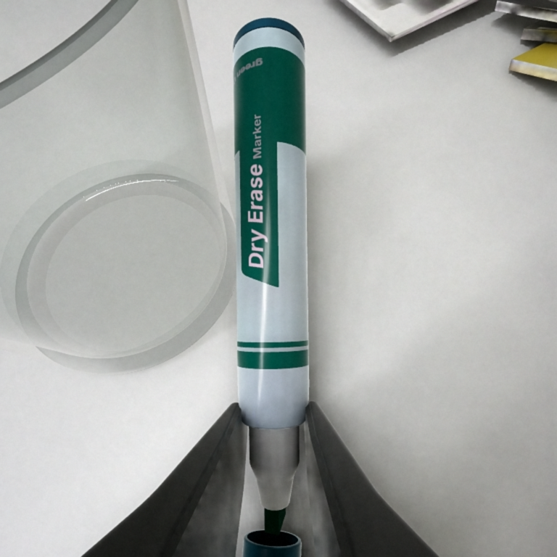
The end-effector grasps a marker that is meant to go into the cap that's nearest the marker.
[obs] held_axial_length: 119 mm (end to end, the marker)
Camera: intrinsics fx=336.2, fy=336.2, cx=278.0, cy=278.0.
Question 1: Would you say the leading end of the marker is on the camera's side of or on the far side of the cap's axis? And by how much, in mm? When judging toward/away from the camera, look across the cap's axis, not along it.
9 mm to the camera's side
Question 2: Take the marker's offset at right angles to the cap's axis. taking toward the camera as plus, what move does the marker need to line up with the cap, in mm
-9 mm
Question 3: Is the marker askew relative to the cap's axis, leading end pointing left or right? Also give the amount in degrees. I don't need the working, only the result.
4° right
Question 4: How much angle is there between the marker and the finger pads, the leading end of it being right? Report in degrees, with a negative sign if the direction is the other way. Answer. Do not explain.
-1
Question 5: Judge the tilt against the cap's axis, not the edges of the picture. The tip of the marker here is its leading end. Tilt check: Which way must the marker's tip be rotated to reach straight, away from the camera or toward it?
The tip must be rotated 16° toward the camera.
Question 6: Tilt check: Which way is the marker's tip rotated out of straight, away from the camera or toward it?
The tip is rotated 16° away from the camera.
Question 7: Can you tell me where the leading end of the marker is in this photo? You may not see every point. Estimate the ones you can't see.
(274, 529)
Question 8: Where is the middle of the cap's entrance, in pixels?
(272, 537)
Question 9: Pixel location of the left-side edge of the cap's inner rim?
(246, 535)
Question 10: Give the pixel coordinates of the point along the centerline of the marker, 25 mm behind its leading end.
(272, 412)
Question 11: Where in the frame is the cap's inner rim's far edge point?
(272, 530)
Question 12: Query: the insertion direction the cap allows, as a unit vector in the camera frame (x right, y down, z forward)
[-0.06, 0.92, -0.40]
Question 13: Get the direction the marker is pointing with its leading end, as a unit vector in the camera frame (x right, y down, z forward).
[0.02, 0.99, -0.13]
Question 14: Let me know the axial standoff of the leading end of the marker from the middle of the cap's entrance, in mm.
4
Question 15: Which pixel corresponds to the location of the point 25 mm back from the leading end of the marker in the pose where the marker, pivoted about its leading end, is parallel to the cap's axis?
(280, 409)
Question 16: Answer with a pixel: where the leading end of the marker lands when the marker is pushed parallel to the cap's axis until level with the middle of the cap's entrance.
(273, 551)
